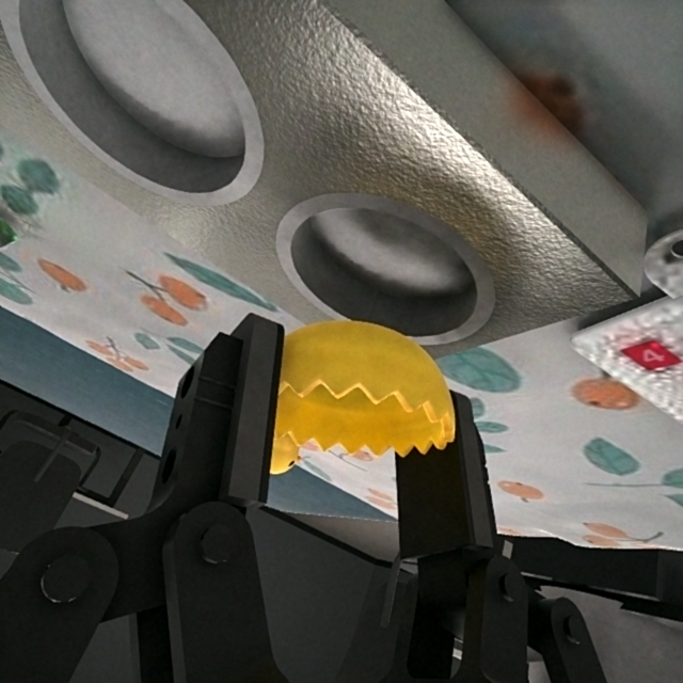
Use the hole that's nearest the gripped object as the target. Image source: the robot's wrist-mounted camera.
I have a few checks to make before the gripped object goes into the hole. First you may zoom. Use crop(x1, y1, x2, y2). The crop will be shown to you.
crop(230, 140, 560, 470)
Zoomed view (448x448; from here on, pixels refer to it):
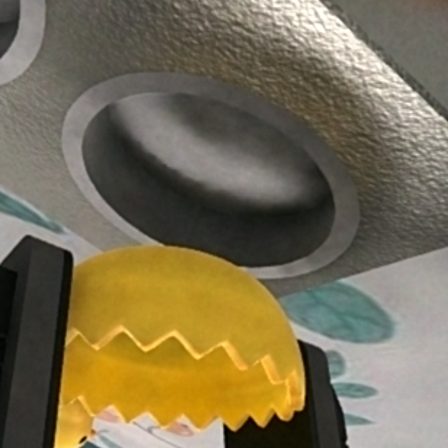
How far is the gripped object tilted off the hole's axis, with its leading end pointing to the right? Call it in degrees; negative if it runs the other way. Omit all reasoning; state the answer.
-14
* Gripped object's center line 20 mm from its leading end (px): x=157, y=387
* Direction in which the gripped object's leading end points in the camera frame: [0.12, -0.90, 0.43]
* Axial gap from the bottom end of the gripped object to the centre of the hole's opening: 16 mm
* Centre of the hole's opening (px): x=202, y=192
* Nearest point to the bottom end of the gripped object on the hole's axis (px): x=173, y=263
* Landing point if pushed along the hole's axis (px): x=198, y=208
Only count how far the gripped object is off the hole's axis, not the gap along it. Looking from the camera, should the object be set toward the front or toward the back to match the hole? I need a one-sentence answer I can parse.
It should be set toward the front.
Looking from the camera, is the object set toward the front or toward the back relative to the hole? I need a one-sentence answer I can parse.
It is set toward the back.
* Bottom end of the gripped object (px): x=170, y=277
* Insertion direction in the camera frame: [0.35, -0.82, 0.45]
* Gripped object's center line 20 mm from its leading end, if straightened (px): x=129, y=378
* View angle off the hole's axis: 55°
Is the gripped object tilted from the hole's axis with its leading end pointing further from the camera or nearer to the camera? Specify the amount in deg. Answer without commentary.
Nearer, 1°
